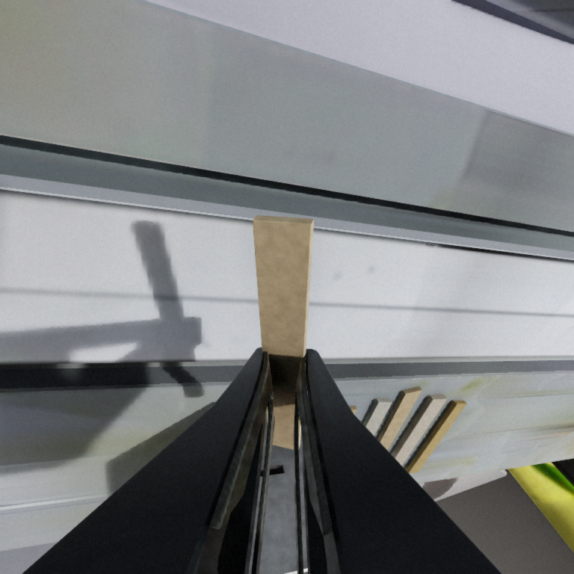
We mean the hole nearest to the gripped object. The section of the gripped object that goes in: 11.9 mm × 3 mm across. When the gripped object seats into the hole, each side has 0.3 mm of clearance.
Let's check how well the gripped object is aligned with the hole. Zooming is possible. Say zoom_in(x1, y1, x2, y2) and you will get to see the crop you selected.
zoom_in(190, 350, 380, 540)
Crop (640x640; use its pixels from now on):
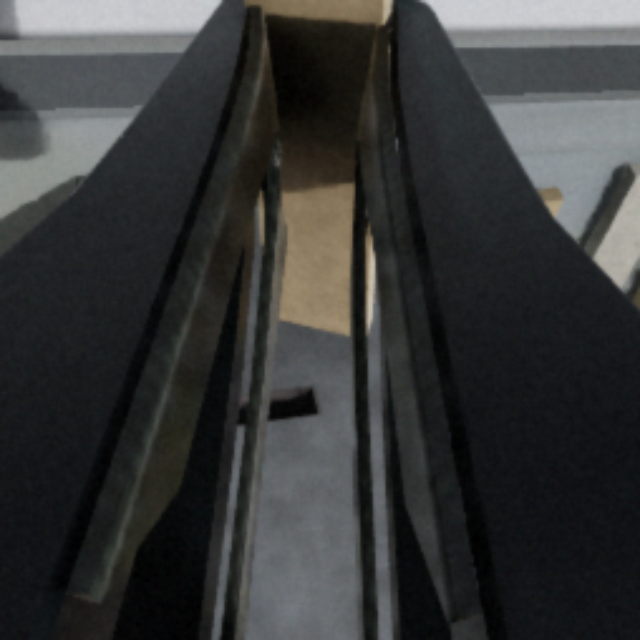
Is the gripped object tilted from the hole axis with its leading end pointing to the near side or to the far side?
far side
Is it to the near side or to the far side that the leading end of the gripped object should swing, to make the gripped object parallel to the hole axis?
near side
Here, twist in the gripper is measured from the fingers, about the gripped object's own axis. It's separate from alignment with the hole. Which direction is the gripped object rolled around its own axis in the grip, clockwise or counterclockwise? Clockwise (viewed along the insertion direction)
clockwise
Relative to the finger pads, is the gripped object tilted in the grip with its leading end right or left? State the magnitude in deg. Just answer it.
1° right
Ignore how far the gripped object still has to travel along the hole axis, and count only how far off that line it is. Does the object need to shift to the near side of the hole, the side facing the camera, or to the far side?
far
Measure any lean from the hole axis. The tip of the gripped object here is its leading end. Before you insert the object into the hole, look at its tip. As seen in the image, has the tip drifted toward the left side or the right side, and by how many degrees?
The right side, 11 degrees
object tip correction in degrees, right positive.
-11
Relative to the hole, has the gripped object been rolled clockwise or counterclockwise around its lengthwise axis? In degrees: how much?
30° clockwise
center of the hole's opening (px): (268, 406)
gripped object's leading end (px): (319, 317)
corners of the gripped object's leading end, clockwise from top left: (274, 292), (372, 318), (366, 344), (265, 317)
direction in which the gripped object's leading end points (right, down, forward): [0.01, 0.81, 0.58]
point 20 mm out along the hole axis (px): (299, 313)
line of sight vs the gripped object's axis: 29°
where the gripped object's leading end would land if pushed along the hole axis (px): (271, 458)
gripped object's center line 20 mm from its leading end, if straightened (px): (359, 200)
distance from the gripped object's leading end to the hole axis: 6.5 mm
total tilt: 13°
